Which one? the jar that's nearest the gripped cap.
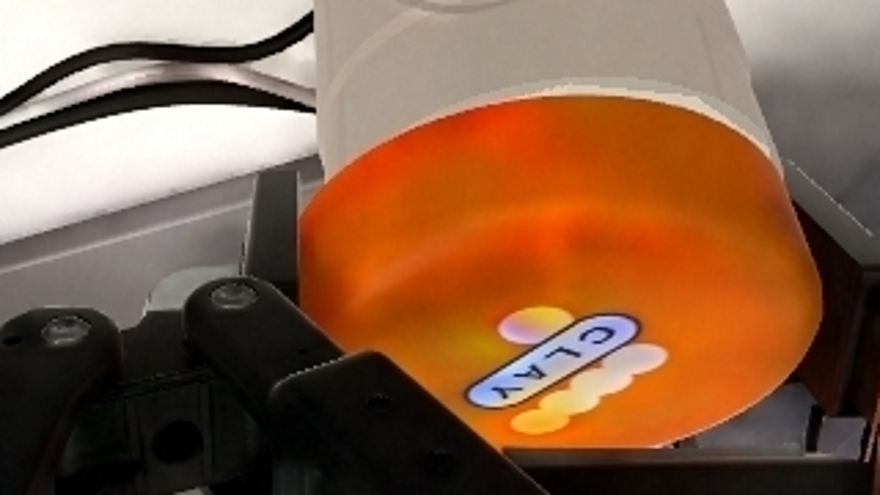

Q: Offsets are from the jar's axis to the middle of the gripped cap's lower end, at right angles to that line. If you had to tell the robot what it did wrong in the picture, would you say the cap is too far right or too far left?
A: I'd say it's too far left.
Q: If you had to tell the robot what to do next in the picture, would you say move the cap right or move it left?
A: I'd say move it right.
